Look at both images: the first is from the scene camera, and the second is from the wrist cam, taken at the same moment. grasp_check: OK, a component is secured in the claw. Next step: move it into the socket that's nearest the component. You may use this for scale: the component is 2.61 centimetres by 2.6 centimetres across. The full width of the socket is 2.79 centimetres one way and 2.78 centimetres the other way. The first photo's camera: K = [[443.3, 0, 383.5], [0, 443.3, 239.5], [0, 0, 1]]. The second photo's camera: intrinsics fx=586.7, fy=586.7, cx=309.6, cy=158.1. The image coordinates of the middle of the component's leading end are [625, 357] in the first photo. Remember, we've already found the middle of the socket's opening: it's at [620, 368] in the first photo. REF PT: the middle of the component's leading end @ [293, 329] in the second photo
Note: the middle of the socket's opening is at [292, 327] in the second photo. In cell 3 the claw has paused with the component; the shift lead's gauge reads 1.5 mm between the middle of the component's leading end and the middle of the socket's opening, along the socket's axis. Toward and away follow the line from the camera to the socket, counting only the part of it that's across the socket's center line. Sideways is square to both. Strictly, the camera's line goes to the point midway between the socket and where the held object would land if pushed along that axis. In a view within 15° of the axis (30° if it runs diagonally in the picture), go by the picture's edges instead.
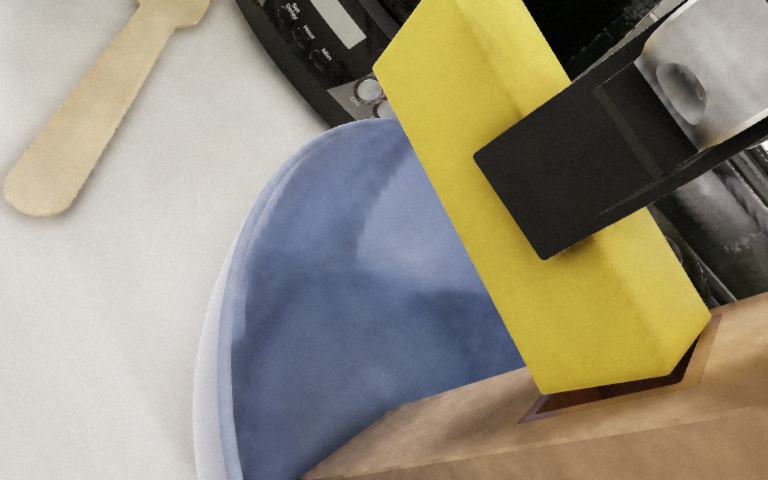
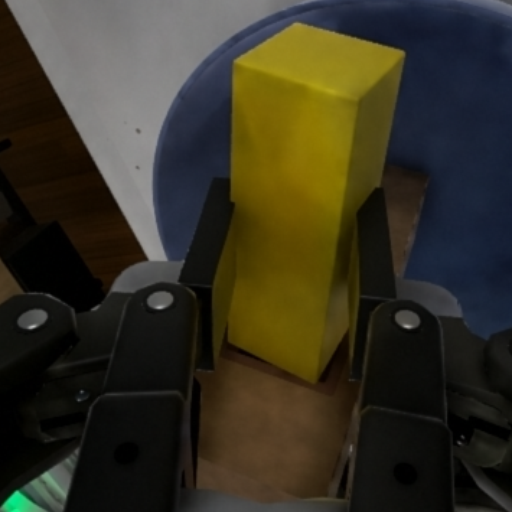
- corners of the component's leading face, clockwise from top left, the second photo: [275, 281], [355, 316], [315, 386], [226, 342]
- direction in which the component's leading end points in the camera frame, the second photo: [-0.09, 0.83, 0.55]
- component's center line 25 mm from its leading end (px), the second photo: [300, 261]

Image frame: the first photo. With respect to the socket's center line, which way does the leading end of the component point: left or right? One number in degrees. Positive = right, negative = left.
-1.7

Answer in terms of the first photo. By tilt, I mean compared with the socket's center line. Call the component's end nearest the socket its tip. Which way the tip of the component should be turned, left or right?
It should be turned to the right.
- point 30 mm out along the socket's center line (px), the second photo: [302, 243]
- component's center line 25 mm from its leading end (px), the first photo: [563, 245]

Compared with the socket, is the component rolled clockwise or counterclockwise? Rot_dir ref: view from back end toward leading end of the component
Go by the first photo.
clockwise

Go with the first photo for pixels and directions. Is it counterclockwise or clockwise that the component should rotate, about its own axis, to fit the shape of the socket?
counterclockwise
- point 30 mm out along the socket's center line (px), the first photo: [542, 237]

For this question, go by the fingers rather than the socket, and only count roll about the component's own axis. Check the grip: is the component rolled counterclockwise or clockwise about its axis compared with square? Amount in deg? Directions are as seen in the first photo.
23.9° clockwise
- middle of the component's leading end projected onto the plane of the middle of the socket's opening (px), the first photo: [629, 364]

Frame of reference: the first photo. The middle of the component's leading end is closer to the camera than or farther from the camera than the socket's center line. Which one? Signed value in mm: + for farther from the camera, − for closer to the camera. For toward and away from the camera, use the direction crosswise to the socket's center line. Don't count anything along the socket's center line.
-0.1
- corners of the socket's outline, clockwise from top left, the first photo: [581, 359], [705, 322], [681, 382], [534, 414]

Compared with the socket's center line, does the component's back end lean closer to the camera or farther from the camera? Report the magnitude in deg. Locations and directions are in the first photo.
0.4° closer
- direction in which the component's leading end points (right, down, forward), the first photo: [0.43, 0.89, -0.16]
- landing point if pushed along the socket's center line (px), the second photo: [292, 332]
